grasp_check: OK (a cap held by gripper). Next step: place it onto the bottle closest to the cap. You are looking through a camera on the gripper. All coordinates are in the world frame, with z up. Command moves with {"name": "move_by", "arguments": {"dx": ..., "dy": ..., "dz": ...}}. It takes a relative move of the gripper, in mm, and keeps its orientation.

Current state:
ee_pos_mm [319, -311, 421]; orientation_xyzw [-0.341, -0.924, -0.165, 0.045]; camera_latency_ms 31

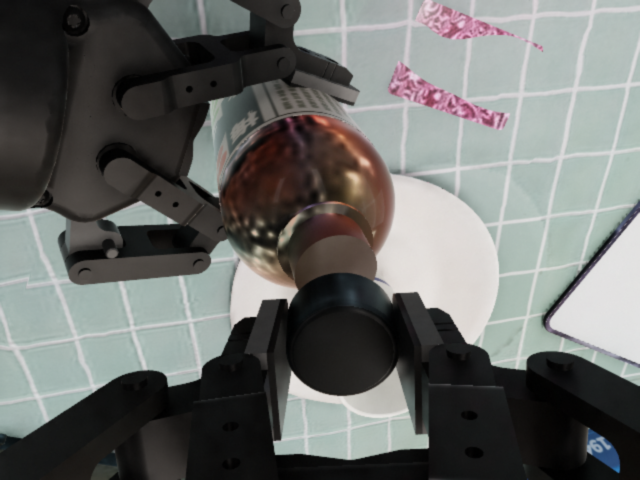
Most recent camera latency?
31 ms
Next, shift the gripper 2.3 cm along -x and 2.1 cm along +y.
{"name": "move_by", "arguments": {"dx": -23, "dy": 21, "dz": 0}}
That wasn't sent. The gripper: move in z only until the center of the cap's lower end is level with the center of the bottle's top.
{"name": "move_by", "arguments": {"dx": 0, "dy": 0, "dz": -10}}
